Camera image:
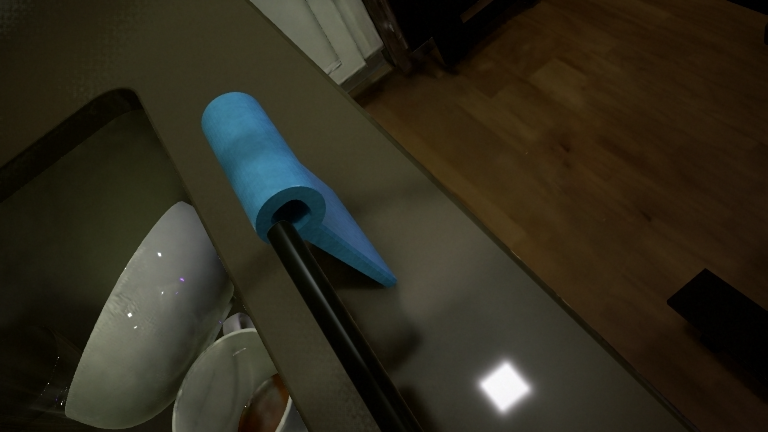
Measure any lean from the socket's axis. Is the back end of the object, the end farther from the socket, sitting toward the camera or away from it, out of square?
Away from it
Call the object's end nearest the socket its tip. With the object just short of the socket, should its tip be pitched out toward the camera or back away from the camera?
Back away from the camera
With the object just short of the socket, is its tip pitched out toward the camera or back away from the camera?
Out toward the camera
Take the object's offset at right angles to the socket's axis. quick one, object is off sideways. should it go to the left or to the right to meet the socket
to the right
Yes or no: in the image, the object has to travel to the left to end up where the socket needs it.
No
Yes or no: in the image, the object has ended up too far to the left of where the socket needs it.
Yes
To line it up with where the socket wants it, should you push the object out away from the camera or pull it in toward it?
Push out
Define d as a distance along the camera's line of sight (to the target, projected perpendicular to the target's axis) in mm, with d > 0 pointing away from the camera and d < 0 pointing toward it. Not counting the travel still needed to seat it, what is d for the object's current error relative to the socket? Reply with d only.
-6.6
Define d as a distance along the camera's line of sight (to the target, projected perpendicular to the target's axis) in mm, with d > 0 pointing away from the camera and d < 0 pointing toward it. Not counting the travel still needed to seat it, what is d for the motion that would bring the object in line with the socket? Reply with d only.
6.6
